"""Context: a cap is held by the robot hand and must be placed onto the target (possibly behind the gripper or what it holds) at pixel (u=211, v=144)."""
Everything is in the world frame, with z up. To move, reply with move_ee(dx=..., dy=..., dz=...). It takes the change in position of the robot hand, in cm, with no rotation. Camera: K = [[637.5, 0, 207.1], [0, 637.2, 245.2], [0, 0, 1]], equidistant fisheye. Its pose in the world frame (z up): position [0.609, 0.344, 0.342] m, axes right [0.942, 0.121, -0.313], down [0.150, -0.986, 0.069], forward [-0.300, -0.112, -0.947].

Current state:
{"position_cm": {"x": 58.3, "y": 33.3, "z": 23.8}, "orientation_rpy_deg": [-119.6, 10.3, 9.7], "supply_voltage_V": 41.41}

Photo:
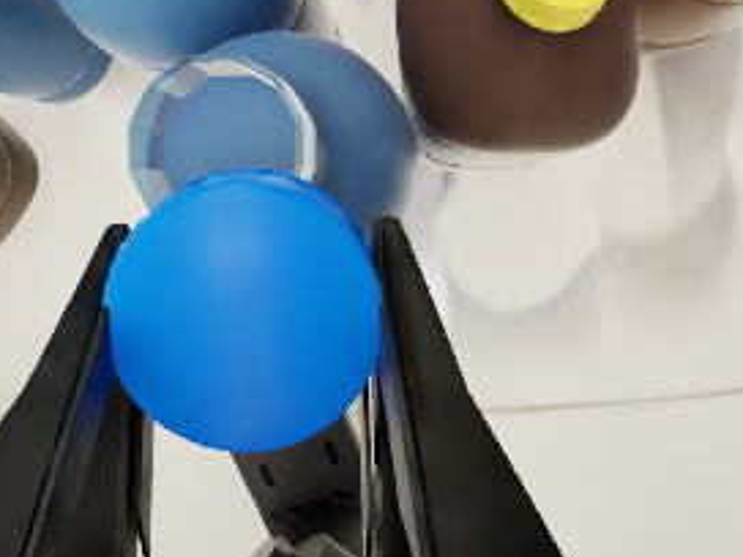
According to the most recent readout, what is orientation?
[-119.6, 10.3, 9.7]
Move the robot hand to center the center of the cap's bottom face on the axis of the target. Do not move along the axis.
move_ee(dx=-1.4, dy=2.5, dz=0.0)
